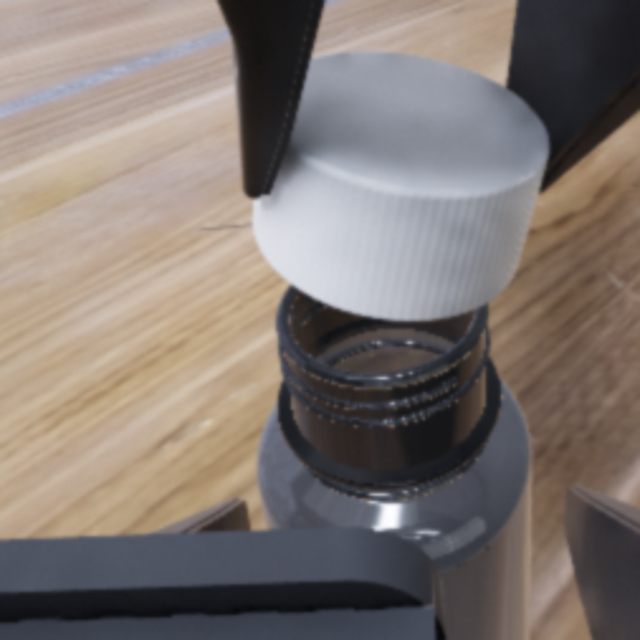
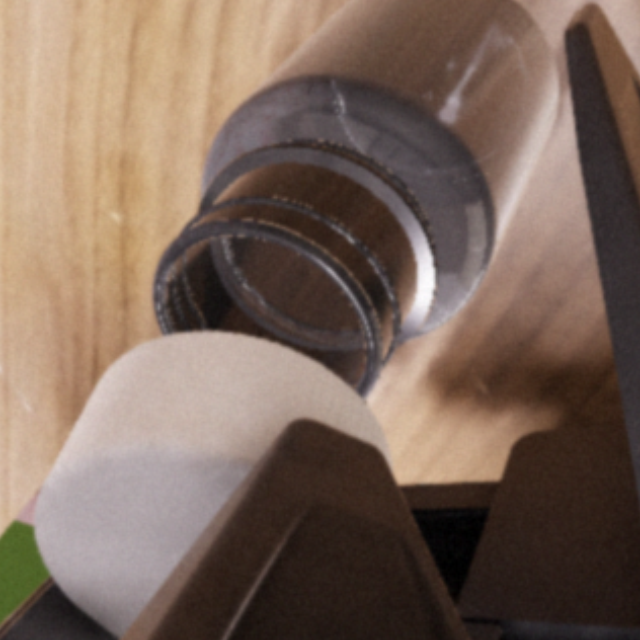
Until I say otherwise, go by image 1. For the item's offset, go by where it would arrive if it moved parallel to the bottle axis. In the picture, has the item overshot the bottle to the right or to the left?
It has overshot to the right.

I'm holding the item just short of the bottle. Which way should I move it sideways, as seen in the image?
Left.

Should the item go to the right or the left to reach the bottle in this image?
The left

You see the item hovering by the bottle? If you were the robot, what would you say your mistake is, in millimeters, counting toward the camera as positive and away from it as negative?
+6 mm

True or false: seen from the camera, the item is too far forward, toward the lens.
True

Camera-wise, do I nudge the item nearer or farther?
farther

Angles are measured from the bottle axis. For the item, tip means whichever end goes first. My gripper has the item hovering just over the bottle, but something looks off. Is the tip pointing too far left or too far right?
Too far left.

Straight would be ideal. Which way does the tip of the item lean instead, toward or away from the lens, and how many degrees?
Away from the lens, 4°

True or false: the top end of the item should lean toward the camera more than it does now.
False
